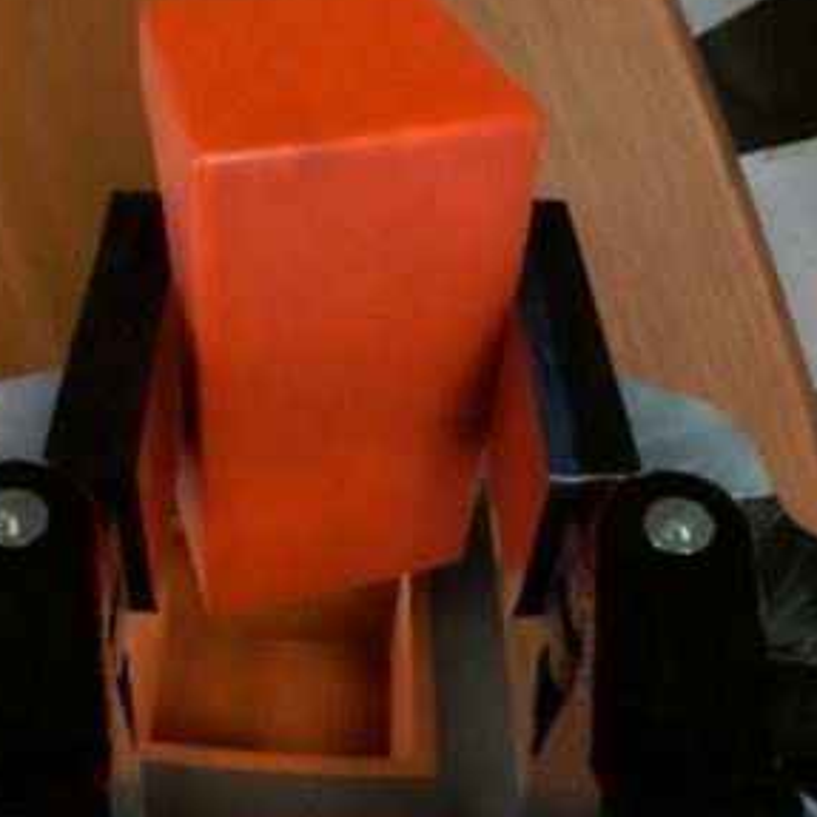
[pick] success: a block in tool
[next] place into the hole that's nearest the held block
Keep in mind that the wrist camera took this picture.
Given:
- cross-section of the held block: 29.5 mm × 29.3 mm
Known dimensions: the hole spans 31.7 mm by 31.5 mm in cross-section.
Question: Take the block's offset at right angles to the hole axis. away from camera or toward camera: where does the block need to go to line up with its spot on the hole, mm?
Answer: toward camera, 13.8 mm

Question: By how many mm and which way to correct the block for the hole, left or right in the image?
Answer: 2.7 mm left

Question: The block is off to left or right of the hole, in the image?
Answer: Right

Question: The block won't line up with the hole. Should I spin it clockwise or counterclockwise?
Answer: Spin it 18.9° clockwise.

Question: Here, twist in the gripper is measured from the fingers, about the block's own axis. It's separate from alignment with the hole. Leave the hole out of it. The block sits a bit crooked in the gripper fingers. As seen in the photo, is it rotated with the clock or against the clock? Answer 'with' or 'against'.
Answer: against
